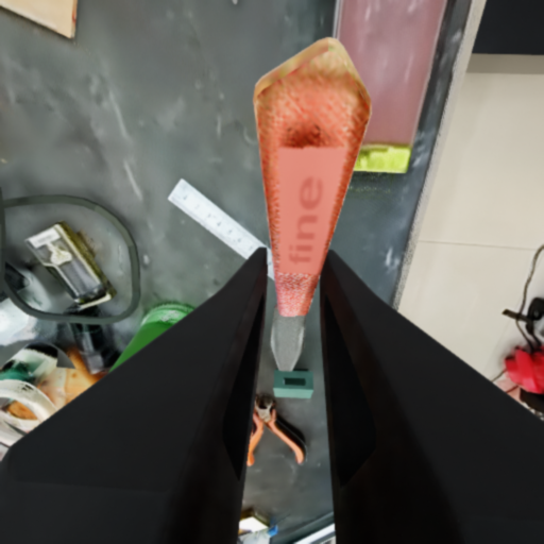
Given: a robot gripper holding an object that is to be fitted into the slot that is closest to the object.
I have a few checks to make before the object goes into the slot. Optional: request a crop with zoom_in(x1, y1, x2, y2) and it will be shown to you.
zoom_in(230, 310, 340, 420)
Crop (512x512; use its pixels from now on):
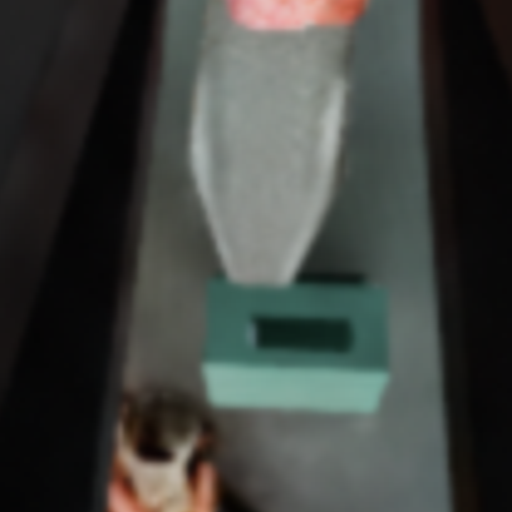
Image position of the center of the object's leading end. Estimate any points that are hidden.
(259, 279)
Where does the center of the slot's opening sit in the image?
(301, 334)
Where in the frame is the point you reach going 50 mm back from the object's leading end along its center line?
(270, 162)
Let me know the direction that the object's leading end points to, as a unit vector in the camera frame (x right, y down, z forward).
[0.01, 0.55, 0.83]
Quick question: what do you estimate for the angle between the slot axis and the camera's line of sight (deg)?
12°
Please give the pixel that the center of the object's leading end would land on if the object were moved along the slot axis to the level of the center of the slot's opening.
(259, 338)
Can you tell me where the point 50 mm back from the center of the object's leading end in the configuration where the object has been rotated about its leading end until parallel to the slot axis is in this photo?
(258, 170)
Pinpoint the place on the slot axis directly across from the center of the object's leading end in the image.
(307, 274)
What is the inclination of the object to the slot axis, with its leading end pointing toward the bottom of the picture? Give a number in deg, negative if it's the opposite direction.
1
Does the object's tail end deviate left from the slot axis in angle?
No
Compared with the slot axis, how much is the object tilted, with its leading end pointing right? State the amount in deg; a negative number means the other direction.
-2
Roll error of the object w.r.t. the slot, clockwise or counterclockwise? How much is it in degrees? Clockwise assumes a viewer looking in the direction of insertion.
0°
